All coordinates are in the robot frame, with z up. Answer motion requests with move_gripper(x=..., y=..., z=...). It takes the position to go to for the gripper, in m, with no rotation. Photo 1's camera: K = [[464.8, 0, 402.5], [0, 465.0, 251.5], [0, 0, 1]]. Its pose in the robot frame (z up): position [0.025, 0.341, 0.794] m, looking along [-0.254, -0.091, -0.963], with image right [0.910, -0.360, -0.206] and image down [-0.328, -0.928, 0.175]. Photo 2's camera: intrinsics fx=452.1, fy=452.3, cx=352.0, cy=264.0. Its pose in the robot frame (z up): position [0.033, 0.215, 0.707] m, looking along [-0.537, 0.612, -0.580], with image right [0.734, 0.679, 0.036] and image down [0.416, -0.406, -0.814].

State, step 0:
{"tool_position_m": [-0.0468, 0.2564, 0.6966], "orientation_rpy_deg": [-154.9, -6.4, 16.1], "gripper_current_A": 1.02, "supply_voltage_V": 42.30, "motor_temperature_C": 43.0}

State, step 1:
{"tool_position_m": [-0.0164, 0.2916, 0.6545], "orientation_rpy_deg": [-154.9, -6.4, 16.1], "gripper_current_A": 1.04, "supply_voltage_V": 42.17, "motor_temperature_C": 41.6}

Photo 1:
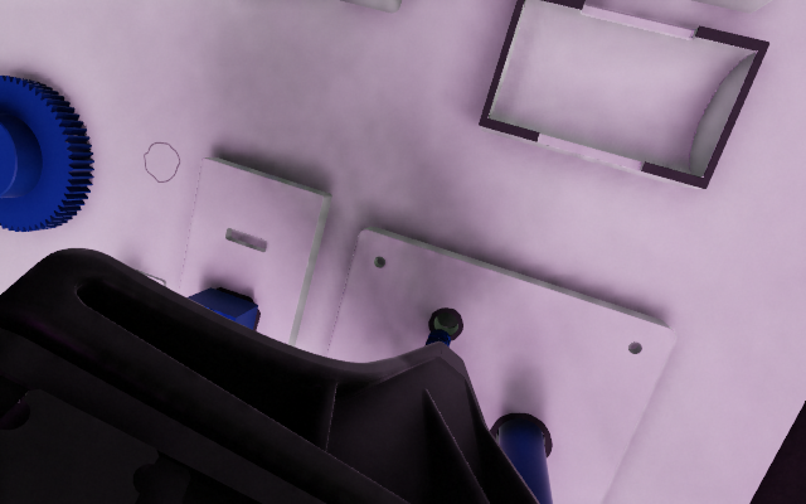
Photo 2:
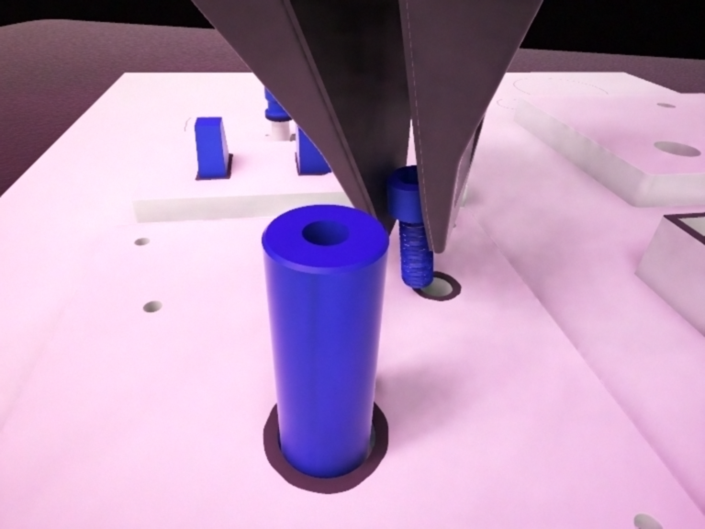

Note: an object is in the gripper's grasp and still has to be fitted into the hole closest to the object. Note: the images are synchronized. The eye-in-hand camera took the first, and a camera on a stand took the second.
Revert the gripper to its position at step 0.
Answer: move_gripper(x=-0.0468, y=0.2564, z=0.6966)
